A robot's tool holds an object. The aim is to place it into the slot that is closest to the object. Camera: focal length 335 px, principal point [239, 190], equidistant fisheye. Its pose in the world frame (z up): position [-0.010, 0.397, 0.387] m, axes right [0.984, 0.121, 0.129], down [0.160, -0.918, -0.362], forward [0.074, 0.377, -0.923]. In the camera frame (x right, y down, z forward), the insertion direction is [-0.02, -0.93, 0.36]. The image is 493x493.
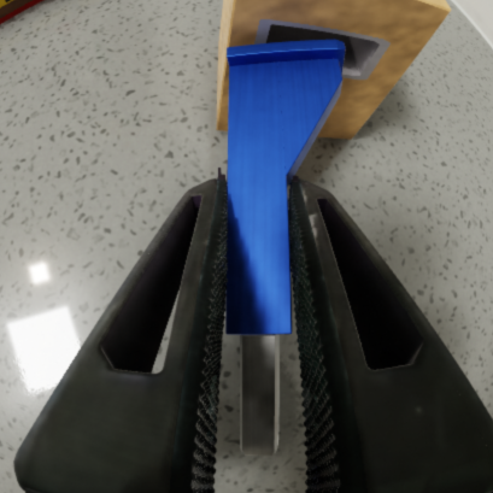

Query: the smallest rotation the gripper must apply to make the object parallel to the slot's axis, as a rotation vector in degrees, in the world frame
[-1, 0, 1]
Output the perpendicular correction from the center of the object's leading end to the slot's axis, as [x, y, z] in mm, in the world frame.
[10.0, 1.4, 2.8]
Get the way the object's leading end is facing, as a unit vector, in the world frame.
[-0.13, 0.99, 0.02]
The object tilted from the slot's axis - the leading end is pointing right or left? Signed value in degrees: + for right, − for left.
1
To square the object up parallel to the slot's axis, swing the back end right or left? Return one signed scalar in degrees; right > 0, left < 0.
1
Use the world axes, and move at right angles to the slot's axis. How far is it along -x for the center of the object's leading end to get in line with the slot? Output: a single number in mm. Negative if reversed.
-10.0
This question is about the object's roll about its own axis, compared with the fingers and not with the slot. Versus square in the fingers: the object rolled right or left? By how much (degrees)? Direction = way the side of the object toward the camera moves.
left, 7°
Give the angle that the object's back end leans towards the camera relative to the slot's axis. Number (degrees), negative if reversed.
-1
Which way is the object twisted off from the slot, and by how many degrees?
Counterclockwise, 16°
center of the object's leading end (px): [286, 59]
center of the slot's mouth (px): [320, 52]
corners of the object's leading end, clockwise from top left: [226, 46], [344, 38], [339, 74], [236, 81]
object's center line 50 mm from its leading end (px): [300, 227]
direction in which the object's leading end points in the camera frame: [0.00, -0.94, 0.35]
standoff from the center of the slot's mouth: 2.3 mm
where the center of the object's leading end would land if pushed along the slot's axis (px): [285, 54]
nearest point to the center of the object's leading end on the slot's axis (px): [321, 57]
